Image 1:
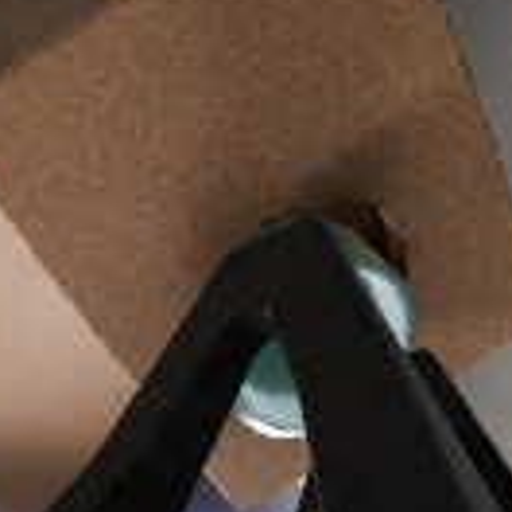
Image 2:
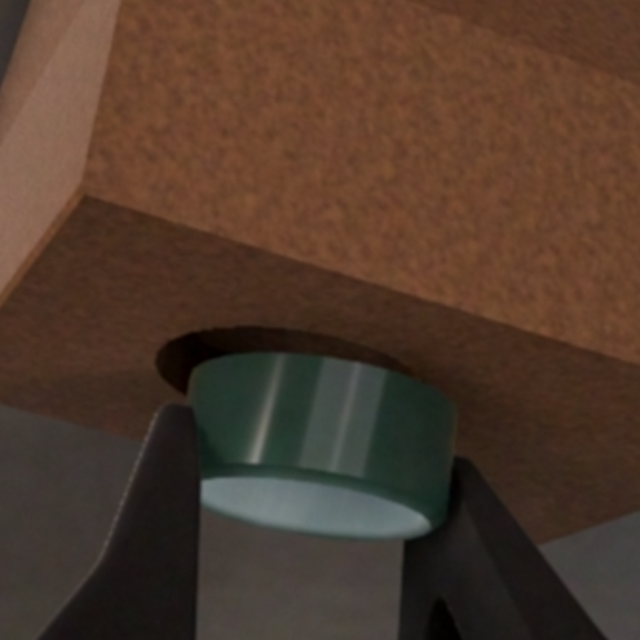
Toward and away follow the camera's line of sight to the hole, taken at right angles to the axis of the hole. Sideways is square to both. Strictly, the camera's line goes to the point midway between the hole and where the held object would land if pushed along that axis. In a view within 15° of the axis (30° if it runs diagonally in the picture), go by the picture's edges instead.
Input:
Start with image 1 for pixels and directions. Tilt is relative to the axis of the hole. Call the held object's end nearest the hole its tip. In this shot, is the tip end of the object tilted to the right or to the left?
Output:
It's tilted to the left.

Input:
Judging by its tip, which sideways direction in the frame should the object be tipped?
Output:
Right

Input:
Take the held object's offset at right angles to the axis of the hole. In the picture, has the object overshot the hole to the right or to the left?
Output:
It has overshot to the left.

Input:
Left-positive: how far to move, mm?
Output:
-4.8 mm
